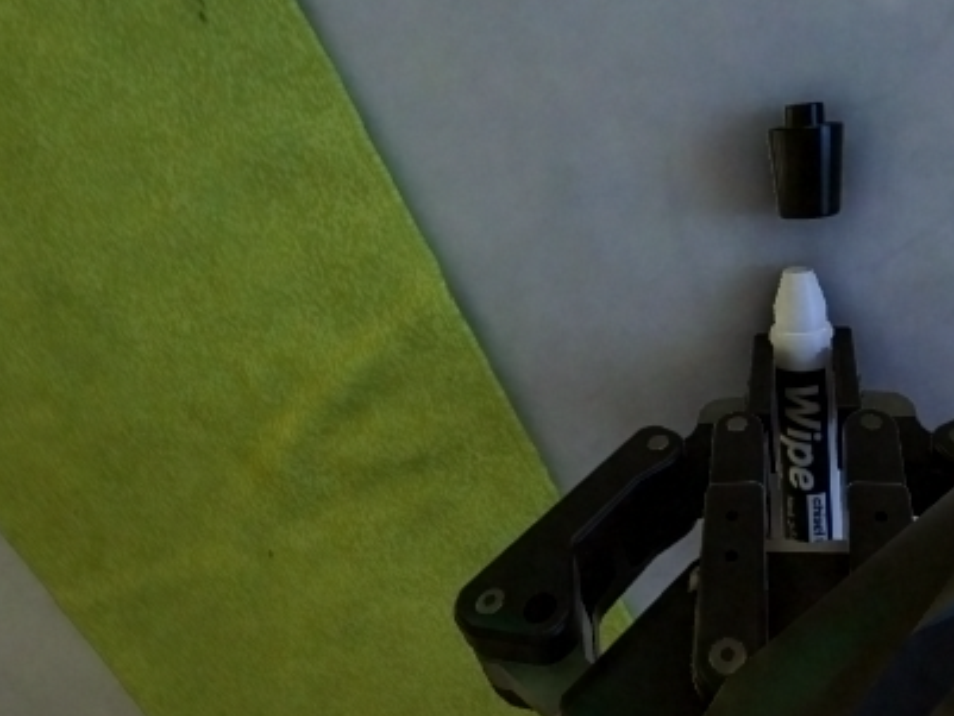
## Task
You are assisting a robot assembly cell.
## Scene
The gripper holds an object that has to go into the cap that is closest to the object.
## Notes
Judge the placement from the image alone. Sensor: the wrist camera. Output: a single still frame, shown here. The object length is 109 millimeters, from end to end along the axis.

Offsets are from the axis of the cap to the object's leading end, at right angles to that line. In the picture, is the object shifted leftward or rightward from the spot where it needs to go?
It's shifted leftward.
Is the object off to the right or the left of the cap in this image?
The left
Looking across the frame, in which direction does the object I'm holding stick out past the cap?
To the left.
